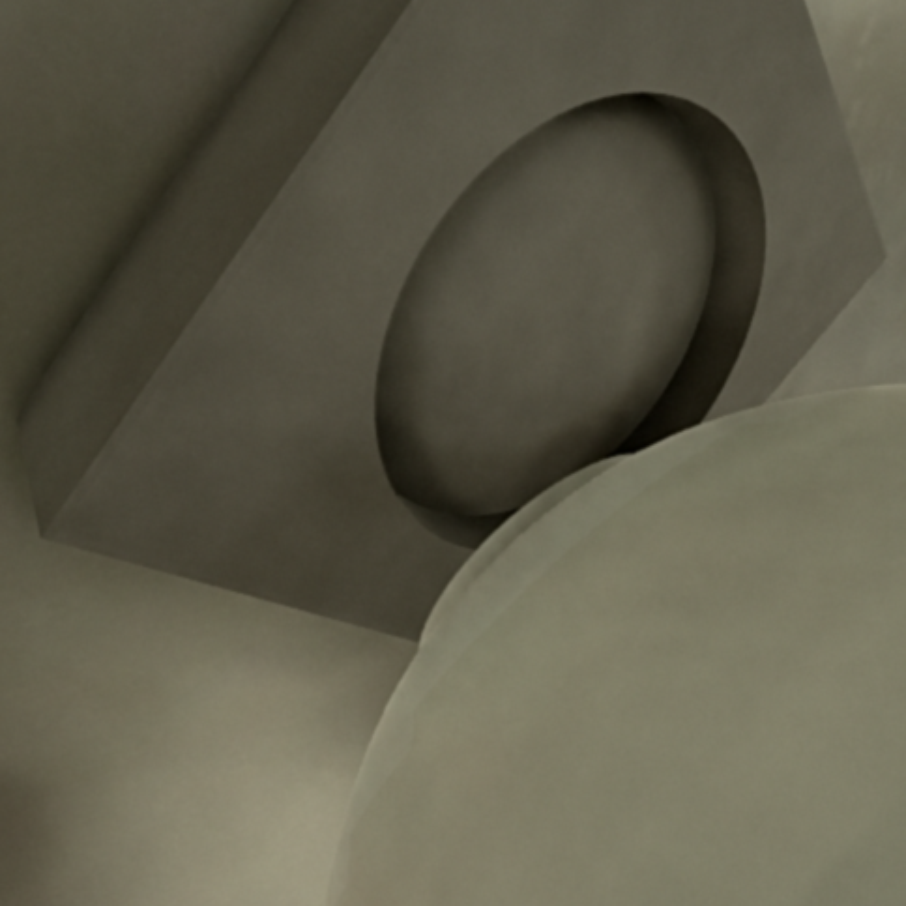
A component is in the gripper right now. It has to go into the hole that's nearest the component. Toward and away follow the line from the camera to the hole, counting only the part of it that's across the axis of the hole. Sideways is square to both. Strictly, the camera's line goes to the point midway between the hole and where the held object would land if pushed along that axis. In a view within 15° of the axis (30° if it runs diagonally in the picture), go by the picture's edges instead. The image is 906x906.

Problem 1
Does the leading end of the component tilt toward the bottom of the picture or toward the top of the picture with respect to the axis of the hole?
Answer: up

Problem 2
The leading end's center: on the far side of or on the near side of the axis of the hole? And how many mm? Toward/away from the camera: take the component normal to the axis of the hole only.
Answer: 2.3 mm to the near side

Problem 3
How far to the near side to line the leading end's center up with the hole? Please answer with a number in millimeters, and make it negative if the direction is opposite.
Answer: -2.3

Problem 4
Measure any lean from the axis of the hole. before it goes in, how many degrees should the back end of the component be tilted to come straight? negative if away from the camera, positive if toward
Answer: +11°
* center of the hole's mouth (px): (591, 358)
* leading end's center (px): (548, 577)
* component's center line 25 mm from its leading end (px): (666, 706)
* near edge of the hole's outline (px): (450, 205)
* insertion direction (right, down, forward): [-0.51, -0.52, 0.68]
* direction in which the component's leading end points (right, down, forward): [-0.57, -0.63, 0.53]
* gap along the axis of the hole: 24.0 mm
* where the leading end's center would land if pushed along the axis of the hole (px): (467, 492)
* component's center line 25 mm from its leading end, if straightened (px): (663, 696)
